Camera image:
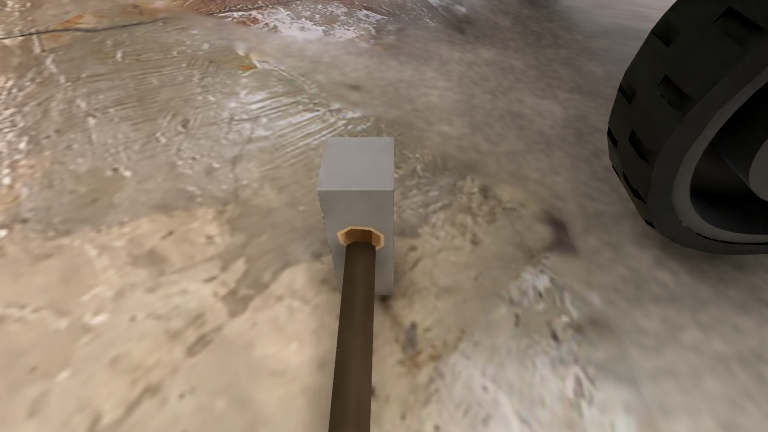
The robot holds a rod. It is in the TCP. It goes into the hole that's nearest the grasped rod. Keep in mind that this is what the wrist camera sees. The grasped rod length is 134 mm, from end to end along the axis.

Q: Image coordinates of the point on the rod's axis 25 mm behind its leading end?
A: (357, 310)
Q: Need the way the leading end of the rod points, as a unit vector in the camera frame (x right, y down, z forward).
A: [0.02, -0.78, 0.62]
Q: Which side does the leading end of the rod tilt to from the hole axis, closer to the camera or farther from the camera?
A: Closer
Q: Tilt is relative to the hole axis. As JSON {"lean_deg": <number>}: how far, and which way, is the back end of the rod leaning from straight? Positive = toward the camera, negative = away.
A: {"lean_deg": -2.2}
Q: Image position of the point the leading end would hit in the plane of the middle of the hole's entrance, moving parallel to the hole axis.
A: (361, 247)
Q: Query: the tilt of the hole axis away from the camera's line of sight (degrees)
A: 53.3
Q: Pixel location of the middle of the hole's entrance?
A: (360, 239)
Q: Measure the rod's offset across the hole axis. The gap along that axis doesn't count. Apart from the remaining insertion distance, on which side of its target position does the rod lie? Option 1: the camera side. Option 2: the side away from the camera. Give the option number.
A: 2
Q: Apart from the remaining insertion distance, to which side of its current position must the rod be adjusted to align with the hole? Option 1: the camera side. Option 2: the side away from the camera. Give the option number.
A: 1
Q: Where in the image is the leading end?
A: (361, 248)
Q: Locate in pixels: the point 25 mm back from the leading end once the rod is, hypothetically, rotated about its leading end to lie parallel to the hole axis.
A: (356, 309)
